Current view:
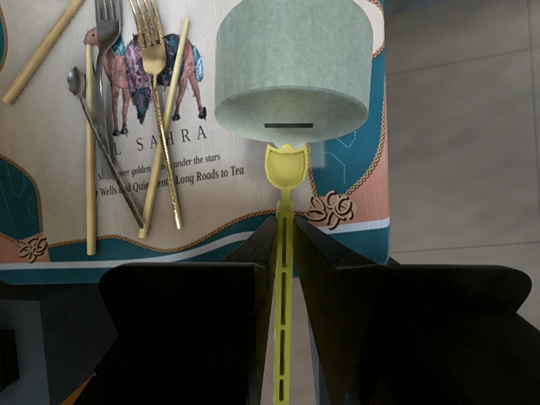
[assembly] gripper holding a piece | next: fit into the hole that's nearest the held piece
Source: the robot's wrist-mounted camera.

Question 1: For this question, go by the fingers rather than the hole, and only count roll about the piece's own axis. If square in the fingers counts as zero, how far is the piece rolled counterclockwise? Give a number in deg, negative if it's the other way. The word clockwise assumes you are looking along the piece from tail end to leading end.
-1

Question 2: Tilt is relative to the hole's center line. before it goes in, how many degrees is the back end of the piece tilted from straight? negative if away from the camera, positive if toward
-4°

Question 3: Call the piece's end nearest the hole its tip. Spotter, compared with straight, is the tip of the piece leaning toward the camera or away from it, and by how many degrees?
Toward the camera, 4°

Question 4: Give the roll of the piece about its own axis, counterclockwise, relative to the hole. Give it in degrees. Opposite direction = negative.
-8

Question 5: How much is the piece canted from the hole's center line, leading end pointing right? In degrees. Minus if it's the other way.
-1

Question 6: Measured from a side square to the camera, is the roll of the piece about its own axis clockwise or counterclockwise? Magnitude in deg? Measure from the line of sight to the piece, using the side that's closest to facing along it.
Clockwise, 6°
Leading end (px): [286, 144]
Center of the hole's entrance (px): [288, 125]
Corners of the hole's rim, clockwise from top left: [262, 123], [314, 123], [312, 127], [264, 128]
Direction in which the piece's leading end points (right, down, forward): [0.01, -0.99, -0.13]
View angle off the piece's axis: 81°
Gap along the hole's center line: 9.0 mm
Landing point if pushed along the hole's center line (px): [287, 126]
